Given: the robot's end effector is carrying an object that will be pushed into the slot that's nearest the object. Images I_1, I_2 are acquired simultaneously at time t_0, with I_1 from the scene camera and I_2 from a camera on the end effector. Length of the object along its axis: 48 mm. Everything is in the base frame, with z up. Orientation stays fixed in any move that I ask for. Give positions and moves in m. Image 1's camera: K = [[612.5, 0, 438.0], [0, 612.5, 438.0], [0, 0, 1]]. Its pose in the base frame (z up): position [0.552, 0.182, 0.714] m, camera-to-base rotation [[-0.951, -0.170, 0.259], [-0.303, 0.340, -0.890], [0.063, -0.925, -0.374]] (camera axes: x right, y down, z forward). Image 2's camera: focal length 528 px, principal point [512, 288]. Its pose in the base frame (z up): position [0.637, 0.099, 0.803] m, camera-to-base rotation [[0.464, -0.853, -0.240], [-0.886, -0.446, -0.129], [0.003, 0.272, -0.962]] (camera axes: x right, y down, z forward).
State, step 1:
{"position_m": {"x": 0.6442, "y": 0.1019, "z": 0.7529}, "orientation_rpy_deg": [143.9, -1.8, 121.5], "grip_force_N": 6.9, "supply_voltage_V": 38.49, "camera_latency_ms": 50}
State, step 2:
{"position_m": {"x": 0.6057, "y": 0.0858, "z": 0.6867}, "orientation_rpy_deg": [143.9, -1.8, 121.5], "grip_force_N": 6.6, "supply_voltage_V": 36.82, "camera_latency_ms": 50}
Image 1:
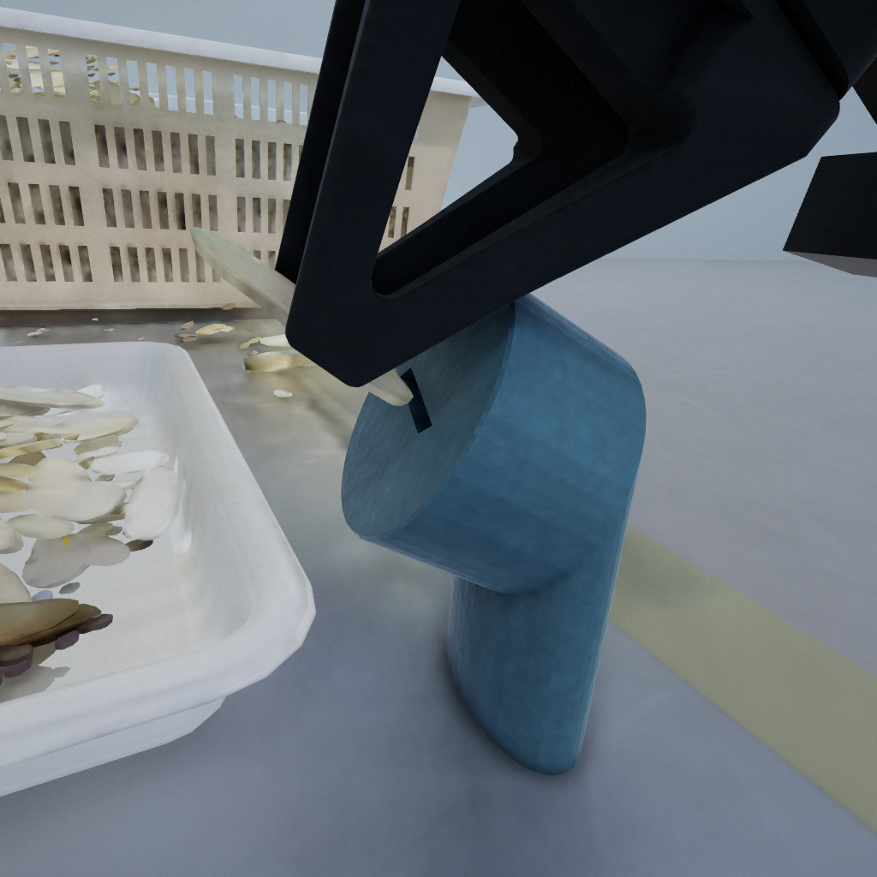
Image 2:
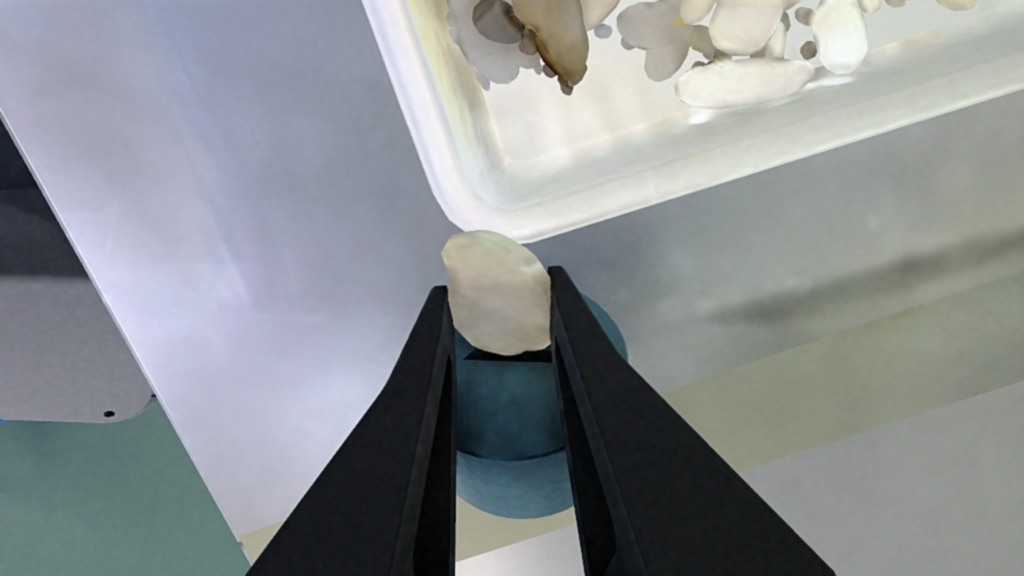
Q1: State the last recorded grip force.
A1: 6.6 N
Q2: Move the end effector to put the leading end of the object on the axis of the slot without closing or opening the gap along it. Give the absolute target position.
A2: {"x": 0.6057, "y": 0.0858, "z": 0.6867}
